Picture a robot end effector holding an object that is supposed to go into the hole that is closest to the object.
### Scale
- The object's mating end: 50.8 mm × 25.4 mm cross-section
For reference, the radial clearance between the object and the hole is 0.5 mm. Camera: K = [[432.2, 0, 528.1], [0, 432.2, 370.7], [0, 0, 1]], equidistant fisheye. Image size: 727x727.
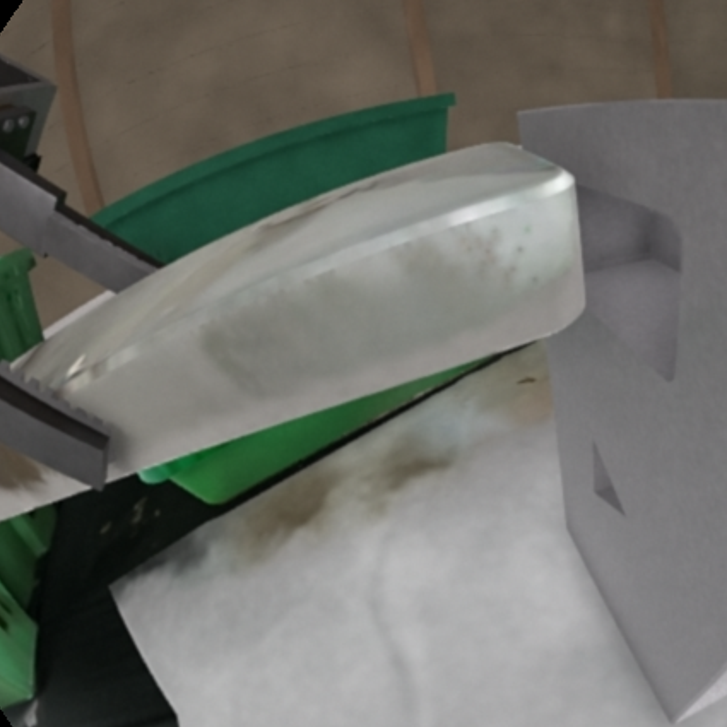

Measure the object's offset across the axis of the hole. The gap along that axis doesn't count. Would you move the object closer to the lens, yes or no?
Yes
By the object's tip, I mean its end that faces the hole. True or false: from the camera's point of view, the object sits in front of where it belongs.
False
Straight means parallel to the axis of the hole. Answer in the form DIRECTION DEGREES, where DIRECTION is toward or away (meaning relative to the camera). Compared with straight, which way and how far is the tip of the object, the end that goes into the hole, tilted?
toward 2.8
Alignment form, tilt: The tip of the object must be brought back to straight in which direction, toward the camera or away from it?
The tip must be brought back 2.8° away from the camera.
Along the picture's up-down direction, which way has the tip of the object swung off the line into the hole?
Upward
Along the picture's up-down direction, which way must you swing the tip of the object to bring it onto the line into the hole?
Downward
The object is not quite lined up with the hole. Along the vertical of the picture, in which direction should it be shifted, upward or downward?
Downward
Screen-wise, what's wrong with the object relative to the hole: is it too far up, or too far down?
It's too far up on the screen.
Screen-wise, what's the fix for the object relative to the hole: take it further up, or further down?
Take it further down on the screen.
